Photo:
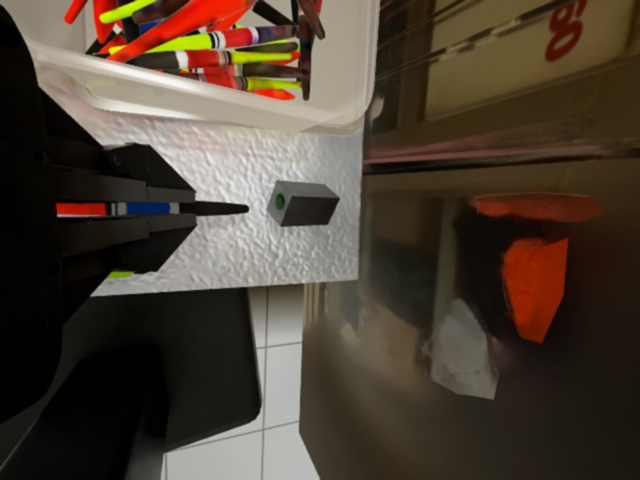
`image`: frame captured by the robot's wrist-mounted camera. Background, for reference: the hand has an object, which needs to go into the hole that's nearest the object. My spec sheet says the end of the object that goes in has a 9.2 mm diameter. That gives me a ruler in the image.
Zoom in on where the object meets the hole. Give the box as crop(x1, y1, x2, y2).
crop(210, 120, 340, 250)
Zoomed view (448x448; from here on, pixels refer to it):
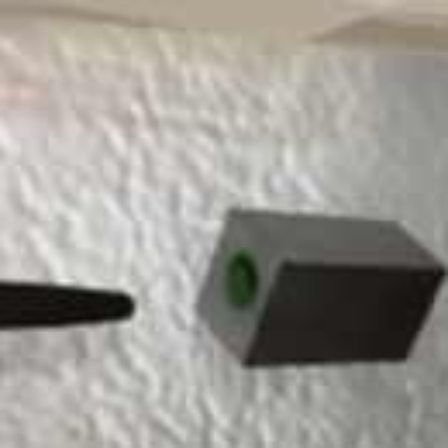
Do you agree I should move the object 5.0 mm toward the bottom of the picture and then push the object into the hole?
Not yet. That move goes the wrong way. Tilt the object's tail end 3 degrees toward the viewer, pivoting on its leading end. Move the object 5.0 mm toward the top of the picture. Then slide it straight in.
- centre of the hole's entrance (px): (241, 281)
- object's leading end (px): (131, 306)
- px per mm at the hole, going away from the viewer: 2.9
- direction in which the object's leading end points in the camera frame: [0.76, -0.06, 0.64]
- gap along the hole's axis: 24.3 mm
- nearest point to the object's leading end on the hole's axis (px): (131, 279)
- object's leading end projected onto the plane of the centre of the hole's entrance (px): (240, 307)
